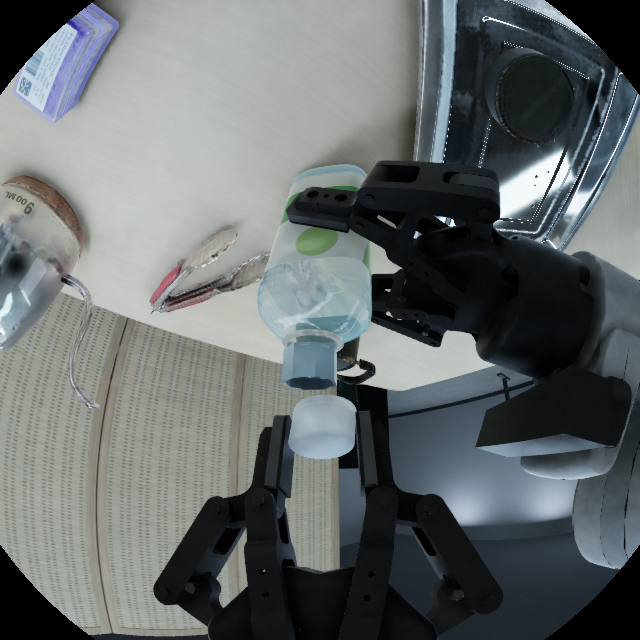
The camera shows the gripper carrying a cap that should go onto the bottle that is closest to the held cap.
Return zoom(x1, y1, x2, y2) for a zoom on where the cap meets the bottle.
zoom(260, 330, 410, 480)
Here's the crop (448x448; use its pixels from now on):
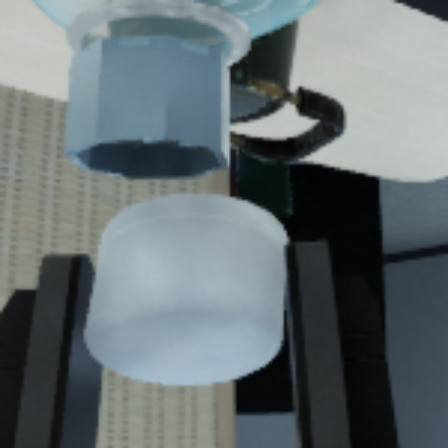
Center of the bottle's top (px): (148, 161)
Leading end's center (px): (194, 246)
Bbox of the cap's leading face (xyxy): [101, 192, 287, 290]
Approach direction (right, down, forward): [0.02, -0.88, 0.47]
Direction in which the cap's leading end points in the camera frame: [0.02, -0.62, 0.79]
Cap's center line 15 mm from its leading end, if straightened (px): (193, 332)
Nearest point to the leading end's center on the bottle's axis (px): (146, 235)
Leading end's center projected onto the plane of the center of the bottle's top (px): (195, 177)

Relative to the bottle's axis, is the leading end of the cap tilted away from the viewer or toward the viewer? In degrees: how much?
24 degrees away

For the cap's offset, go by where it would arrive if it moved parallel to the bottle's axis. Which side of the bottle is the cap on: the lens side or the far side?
the far side

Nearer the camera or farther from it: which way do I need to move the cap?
Nearer the camera.

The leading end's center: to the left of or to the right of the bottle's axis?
Right
